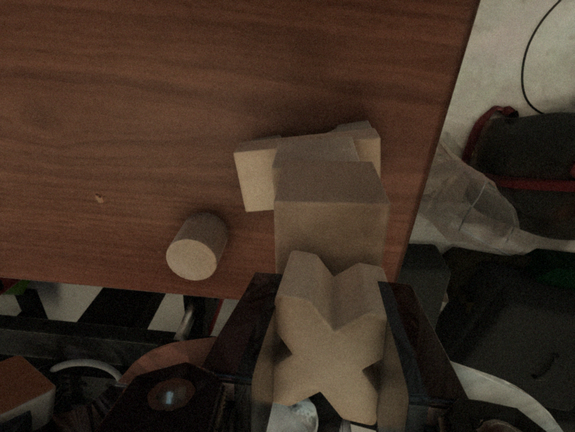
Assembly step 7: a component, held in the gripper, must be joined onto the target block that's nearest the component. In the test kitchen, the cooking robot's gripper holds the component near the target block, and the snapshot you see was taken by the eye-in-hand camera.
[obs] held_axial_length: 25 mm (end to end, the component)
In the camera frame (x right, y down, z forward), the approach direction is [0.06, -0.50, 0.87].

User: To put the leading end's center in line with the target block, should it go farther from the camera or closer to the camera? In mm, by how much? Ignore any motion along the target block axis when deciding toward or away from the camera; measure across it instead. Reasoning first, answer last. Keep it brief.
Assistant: Leading end at (328,300), target block at (329,250)
Gap along the axis ≈ 8.1 mm
Pushed straight on, it lands at (327,279)
Its miss has a component of 29.1 px farther from the camera
Scale that way ≈ 2.92 px/mm
Offset = 29.1 / 2.92 = 10.0 mm
So: closer, 10.0 mm
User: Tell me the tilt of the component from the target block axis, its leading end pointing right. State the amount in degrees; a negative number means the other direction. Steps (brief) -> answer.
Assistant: Leading end at (328,300)
20 mm back along its center line: (327,346)
If it were straight, that would be at (332,368)
The difference has a component of 3.7 px left
At about 4.86 px/mm, that's 3.7 / 4.86 = 0.8 mm
Its rear end leans asin(0.8 / 20) = 2° that way, so its leading end points right
So: 2
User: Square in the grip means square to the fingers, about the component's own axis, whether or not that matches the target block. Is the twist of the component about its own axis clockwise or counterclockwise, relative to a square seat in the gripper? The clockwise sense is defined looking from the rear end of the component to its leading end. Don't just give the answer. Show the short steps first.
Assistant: Across its leading end, its midline runs from (284,291) to (373,309)
Square in the fingers, that would run from (283,296) to (374,304)
So it's rolled about 7° clockwise
So: clockwise
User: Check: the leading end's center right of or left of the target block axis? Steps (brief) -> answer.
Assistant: Leading end at (328,300), target block at (329,250)
Gap along the axis ≈ 8.1 mm
Pushed straight on, it lands at (327,279)
Its miss has a component of 3.6 px left
Scale that way ≈ 3.68 px/mm
Offset = 3.6 / 3.68 = 1.0 mm
So: left
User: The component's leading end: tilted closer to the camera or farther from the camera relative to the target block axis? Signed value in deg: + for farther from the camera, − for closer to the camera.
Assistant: 16
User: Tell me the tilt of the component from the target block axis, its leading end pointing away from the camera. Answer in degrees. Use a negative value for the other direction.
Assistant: 16
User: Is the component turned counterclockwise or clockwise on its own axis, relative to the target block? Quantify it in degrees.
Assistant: clockwise, 8 deg
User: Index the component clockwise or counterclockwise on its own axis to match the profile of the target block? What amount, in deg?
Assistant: counterclockwise, 8 deg
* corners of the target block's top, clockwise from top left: (272,201), (392,203), (378,293), (275,289)
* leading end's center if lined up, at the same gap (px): (330,269)
